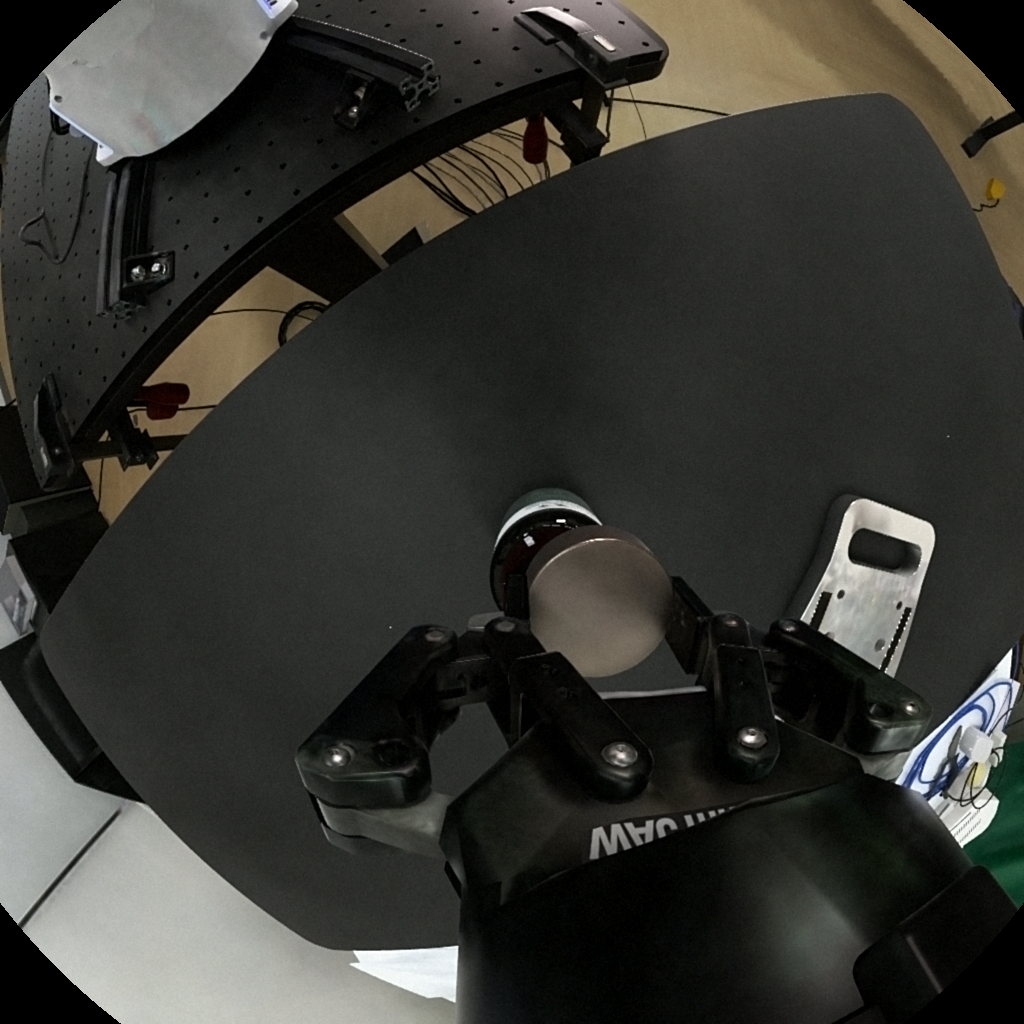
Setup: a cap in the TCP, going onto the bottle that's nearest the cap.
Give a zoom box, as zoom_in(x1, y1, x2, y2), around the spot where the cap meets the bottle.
zoom_in(490, 440, 760, 710)
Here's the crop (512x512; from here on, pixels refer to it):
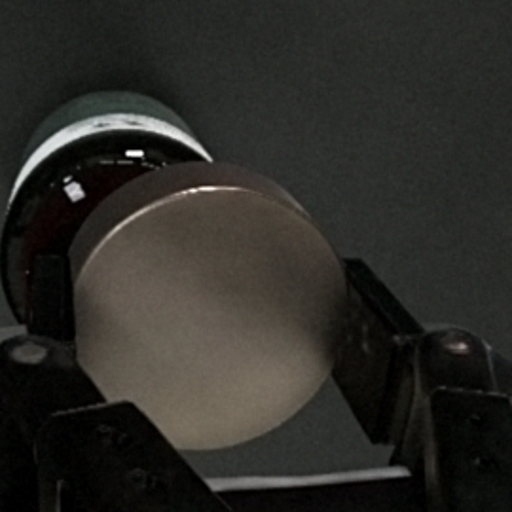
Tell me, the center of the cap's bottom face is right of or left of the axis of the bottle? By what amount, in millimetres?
right, 13.1 mm
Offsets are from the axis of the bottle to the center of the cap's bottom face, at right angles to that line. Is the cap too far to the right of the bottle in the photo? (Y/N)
Y
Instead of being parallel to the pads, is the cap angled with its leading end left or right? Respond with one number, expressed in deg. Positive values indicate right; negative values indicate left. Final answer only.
-0.1
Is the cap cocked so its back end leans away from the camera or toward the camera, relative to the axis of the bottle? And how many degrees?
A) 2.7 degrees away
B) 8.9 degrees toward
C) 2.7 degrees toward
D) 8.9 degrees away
A
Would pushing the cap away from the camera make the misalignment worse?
No
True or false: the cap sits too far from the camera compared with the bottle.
False
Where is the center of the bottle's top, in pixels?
(133, 306)
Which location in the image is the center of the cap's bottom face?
(194, 290)
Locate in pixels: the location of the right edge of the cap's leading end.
(320, 253)
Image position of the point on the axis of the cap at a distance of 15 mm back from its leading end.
(207, 322)
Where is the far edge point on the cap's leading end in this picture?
(220, 399)
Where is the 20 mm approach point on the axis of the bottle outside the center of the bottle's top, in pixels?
(140, 346)
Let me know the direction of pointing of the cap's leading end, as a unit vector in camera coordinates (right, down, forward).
[0.00, -0.23, 0.97]
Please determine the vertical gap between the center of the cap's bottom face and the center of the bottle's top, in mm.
11.1 mm
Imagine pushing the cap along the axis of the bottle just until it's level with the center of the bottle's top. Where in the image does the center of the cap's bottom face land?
(187, 271)
